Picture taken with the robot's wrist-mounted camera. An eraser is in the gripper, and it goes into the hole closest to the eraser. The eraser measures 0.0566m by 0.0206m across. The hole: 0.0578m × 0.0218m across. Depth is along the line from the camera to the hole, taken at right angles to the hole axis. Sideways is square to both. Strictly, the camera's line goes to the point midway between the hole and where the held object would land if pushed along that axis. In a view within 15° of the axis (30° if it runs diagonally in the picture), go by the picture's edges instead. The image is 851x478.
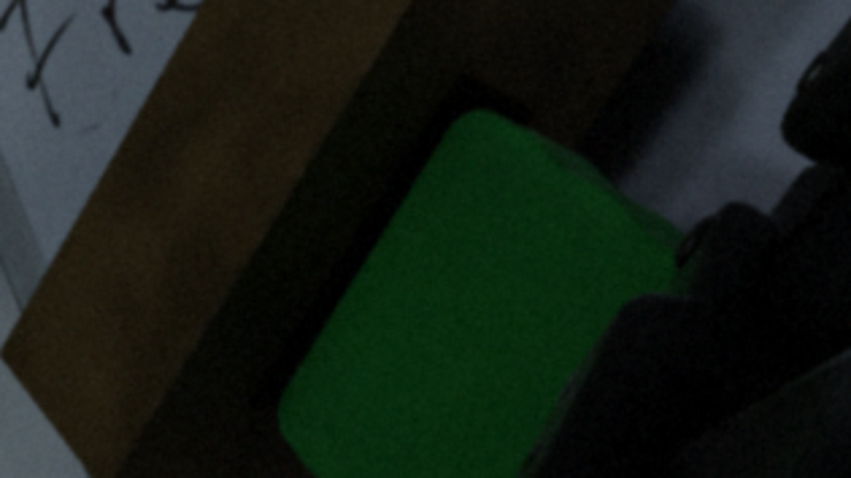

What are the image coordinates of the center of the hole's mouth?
(394,255)

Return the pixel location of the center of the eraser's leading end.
(405,271)

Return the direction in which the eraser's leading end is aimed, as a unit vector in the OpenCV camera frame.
[-0.63, -0.55, 0.55]

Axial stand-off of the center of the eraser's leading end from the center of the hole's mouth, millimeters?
3 mm

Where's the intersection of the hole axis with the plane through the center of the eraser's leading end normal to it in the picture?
(407,268)

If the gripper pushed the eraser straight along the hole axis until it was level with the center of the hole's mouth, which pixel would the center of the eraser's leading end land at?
(392,259)

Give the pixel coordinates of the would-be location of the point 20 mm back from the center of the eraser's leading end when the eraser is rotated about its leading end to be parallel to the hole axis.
(495,354)

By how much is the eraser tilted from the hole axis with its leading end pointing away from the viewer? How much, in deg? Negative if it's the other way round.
4

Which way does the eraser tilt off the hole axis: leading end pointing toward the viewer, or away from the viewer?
away

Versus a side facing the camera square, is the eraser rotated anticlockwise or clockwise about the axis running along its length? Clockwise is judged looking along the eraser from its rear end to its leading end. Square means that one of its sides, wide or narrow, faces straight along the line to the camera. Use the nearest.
anticlockwise

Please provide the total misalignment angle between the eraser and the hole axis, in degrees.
4
